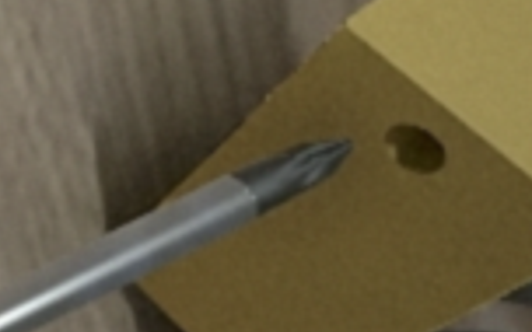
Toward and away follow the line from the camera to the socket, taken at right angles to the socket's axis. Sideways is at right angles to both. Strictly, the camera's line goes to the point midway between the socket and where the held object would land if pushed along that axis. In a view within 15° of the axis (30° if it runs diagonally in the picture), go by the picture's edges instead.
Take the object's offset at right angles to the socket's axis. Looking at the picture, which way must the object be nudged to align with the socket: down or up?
Down
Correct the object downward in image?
Yes
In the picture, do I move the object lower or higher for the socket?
Move it lower in the picture.
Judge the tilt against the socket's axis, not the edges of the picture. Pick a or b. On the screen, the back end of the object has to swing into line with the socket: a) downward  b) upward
a
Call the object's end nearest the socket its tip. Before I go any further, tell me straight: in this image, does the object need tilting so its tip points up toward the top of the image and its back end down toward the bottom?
Yes
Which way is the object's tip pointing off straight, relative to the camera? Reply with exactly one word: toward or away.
toward
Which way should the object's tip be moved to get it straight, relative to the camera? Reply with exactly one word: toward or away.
away
